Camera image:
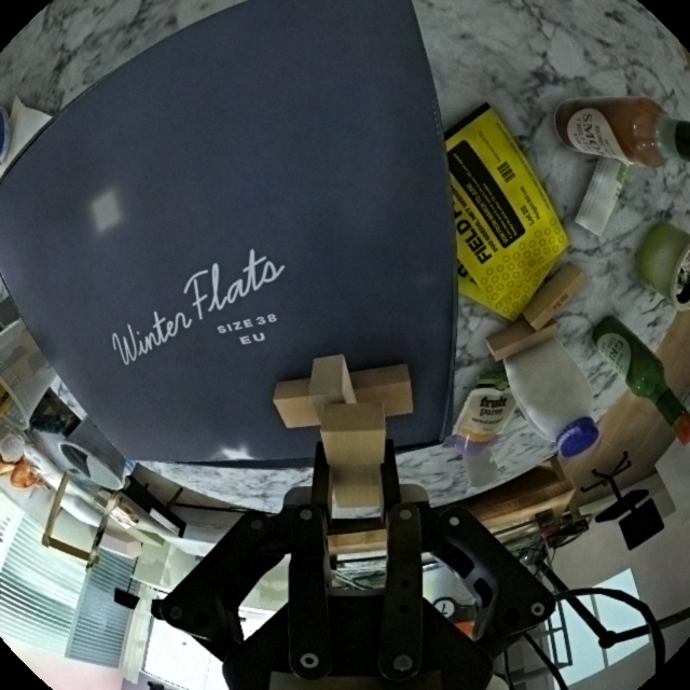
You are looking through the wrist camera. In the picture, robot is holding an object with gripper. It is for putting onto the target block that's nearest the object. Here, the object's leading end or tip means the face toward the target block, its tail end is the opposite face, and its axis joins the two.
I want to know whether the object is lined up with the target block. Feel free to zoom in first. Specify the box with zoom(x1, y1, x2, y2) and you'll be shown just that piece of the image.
zoom(260, 360, 420, 520)
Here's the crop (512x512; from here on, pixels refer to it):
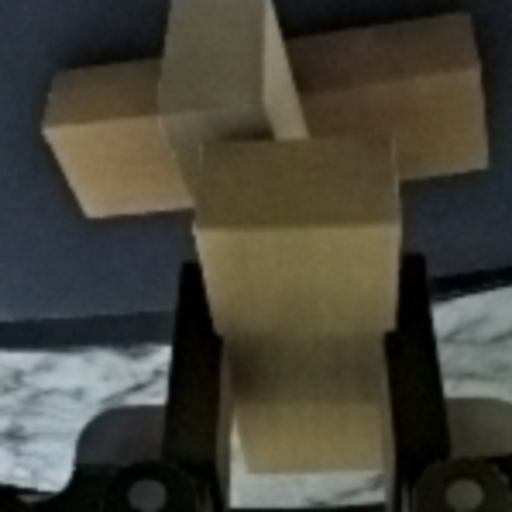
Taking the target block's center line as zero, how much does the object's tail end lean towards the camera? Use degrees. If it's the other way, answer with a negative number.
-1
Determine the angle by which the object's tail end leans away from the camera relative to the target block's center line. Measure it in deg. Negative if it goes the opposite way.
1
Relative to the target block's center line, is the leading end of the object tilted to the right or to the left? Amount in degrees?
0 deg
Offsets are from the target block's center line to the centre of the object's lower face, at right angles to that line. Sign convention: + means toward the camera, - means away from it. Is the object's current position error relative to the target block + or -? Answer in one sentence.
The error is -.
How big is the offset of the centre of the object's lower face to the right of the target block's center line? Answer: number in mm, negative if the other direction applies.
6.0
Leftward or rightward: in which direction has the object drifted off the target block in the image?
Rightward
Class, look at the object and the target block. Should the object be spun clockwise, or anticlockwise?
anticlockwise
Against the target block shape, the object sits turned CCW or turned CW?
CW
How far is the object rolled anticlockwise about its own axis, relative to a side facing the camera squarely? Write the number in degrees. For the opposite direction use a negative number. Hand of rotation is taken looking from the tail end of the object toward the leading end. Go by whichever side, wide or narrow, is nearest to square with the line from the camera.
2
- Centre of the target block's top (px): (269, 274)
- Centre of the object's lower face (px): (307, 296)
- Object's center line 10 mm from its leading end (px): (308, 350)
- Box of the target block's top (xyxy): [163, 105, 347, 389]
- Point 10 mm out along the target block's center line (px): (268, 328)
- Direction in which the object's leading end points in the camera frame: [0.01, -0.60, 0.80]
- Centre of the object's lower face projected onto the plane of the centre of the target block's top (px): (307, 290)
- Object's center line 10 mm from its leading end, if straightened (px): (308, 349)
